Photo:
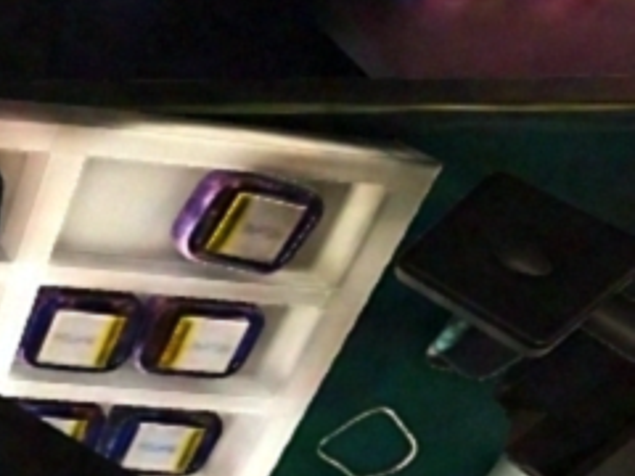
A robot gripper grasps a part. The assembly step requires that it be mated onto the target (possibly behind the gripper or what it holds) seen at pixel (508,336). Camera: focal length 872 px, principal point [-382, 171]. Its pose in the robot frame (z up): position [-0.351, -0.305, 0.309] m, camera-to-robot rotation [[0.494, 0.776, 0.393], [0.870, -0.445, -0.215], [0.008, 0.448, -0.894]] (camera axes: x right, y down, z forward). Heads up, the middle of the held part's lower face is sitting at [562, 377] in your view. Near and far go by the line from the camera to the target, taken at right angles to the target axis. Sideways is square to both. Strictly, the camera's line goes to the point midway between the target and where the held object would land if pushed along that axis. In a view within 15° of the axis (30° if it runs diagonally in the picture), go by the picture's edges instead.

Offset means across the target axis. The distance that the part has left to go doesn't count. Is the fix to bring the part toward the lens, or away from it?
Away from the lens, 6.5 mm.
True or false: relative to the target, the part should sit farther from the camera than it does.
True
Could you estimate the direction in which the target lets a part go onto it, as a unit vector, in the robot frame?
[0.00, 0.00, -1.00]
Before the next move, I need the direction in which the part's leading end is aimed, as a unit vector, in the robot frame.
[0.17, -0.05, -0.98]
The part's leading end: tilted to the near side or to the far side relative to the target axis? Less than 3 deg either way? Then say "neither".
Far side
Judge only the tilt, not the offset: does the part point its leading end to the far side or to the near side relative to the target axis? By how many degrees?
Far side, 7 deg
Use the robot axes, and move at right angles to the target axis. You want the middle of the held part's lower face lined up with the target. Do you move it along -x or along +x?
+x
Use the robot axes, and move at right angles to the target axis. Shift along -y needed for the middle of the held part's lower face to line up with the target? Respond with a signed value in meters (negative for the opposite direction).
-0.0046
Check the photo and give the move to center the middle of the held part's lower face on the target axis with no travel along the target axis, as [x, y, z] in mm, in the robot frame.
[4.9, 4.6, 0.0]
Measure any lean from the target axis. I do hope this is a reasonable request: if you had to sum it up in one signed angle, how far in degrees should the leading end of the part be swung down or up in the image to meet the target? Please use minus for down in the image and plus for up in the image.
+7°
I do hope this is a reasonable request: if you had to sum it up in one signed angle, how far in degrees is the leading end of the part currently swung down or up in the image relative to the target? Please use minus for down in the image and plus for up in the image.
-7°
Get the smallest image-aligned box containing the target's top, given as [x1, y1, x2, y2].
[439, 282, 577, 386]
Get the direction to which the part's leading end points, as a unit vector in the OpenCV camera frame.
[0.03, -0.29, 0.96]
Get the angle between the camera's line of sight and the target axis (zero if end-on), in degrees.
56 deg
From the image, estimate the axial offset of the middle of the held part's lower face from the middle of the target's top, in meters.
0.0292 m
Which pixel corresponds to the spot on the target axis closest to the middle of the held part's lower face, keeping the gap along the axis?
[575, 381]
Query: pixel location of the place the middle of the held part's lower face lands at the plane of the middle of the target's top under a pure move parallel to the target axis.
[495, 332]
